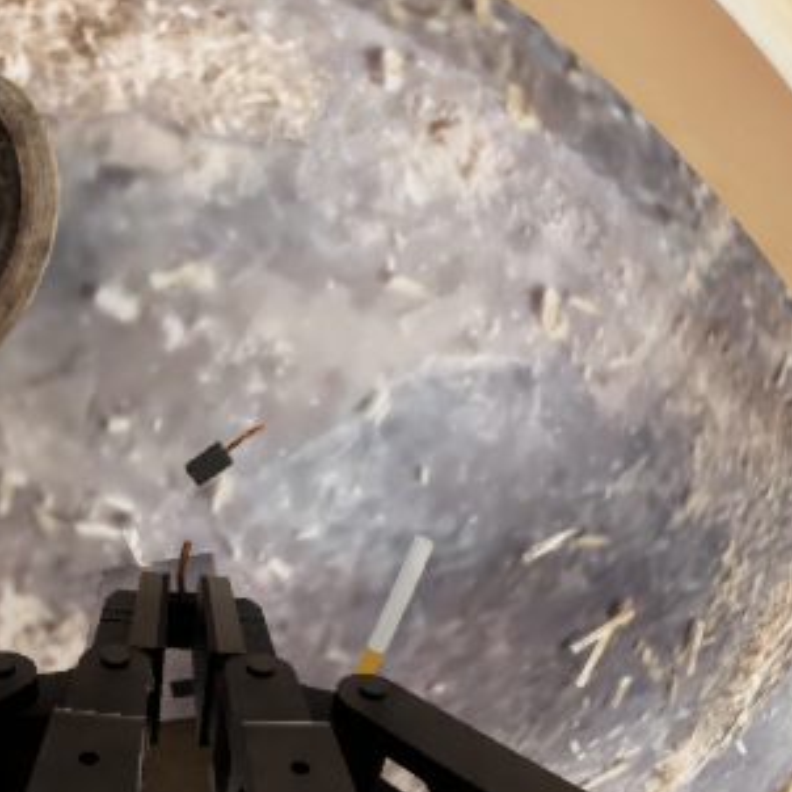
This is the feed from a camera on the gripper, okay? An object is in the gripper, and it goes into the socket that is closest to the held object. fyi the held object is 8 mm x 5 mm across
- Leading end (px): [178, 643]
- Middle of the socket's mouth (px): [187, 687]
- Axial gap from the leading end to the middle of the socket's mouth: 12.1 mm
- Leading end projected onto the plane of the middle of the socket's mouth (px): [187, 680]

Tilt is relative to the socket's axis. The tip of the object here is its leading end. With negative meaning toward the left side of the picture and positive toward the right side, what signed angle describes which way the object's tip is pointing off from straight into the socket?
-15°

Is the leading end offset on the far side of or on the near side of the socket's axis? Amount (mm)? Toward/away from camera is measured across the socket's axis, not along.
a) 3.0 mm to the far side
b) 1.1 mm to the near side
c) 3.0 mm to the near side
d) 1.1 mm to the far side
a

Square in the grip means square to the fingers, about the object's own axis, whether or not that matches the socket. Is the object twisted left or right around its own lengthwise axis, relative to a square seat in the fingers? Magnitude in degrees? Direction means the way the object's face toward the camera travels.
Unclear from this view: somewhere between 16 deg left and 15 deg right. I'd look again from closer, or from another side.

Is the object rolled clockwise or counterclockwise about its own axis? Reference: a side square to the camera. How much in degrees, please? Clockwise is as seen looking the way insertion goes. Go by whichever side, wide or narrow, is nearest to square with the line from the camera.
Can't tell exactly from this view: somewhere between 12 deg clockwise and 20 deg counterclockwise. I'd look again from closer, or from another side.

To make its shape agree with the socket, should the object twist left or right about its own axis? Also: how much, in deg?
Unclear from this view: somewhere between 25 deg left and 6 deg right. A closer look or another angle would help.
